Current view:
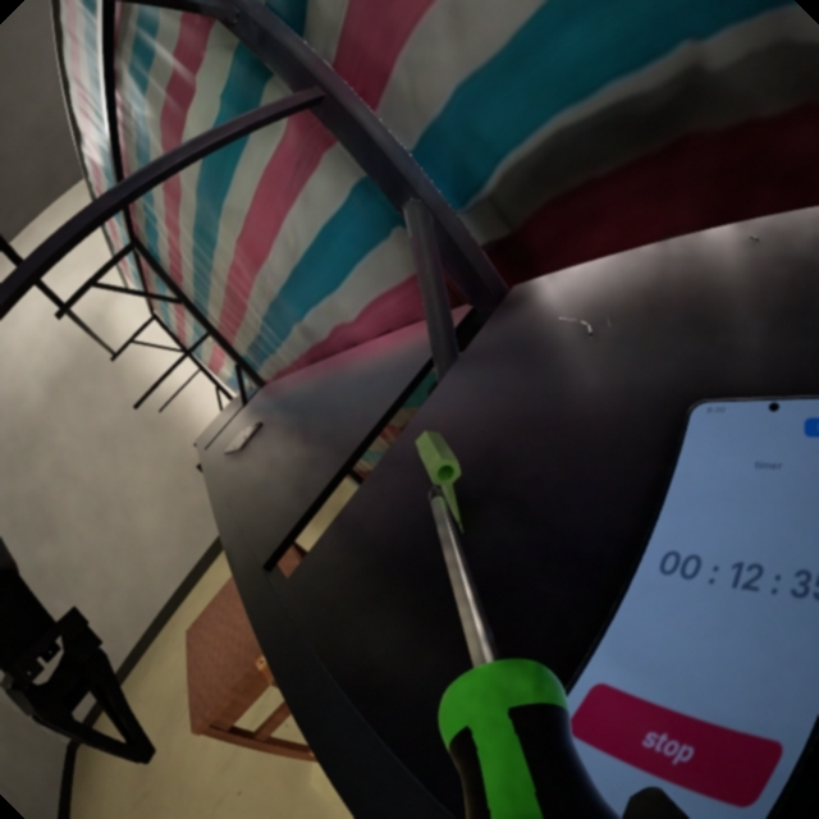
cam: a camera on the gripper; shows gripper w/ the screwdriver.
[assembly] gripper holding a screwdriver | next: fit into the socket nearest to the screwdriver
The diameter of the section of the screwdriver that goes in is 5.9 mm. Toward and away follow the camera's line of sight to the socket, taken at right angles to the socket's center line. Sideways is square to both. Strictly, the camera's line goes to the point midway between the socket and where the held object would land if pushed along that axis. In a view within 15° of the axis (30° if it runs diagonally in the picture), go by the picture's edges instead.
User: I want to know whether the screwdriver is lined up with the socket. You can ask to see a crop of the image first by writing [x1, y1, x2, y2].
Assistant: [370, 430, 500, 560]
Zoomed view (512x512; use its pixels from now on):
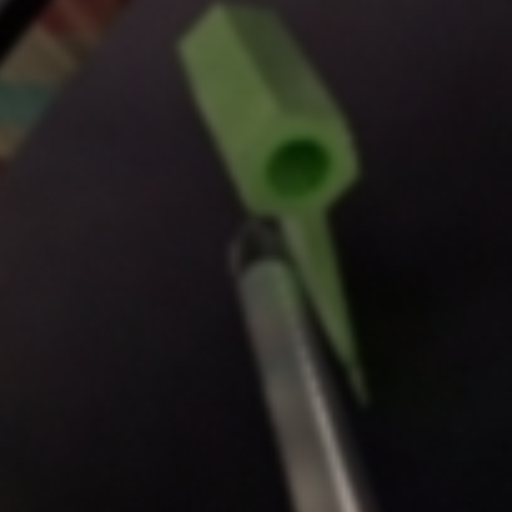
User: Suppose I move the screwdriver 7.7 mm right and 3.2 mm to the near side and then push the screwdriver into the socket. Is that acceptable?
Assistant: No. Swing the screwdriver's tail end 3° right and 13° to the far side, pivoting on its leading end. Then make that move, and guide it straight in.
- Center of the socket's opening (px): [298, 168]
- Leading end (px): [250, 229]
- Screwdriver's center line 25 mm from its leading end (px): [279, 324]
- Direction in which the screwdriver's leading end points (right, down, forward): [-0.05, -0.17, 0.98]
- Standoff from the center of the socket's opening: 1.6 mm
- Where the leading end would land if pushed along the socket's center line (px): [247, 221]
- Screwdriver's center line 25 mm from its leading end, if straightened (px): [313, 361]
